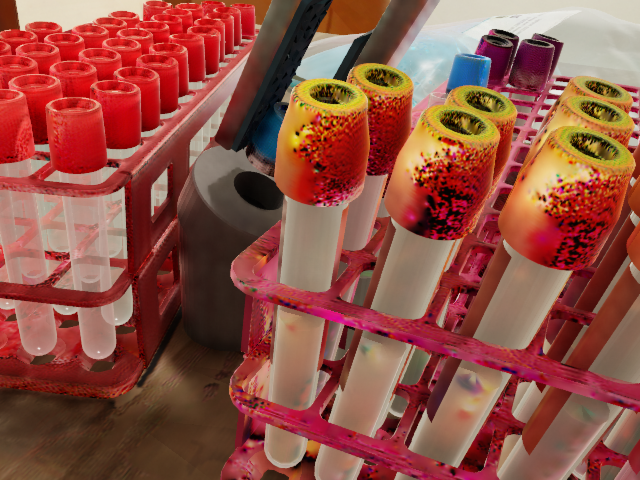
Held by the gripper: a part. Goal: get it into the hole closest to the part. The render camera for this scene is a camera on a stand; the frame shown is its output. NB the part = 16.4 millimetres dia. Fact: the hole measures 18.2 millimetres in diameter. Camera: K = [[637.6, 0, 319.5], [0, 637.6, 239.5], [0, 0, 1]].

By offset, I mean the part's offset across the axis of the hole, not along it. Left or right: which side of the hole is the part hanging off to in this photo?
left

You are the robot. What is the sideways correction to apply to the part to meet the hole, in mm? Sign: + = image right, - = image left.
+1.9 mm

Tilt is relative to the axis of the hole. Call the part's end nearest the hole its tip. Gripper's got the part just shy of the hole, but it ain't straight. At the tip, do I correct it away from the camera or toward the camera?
Away

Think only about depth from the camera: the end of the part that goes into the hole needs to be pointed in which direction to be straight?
Away from the camera
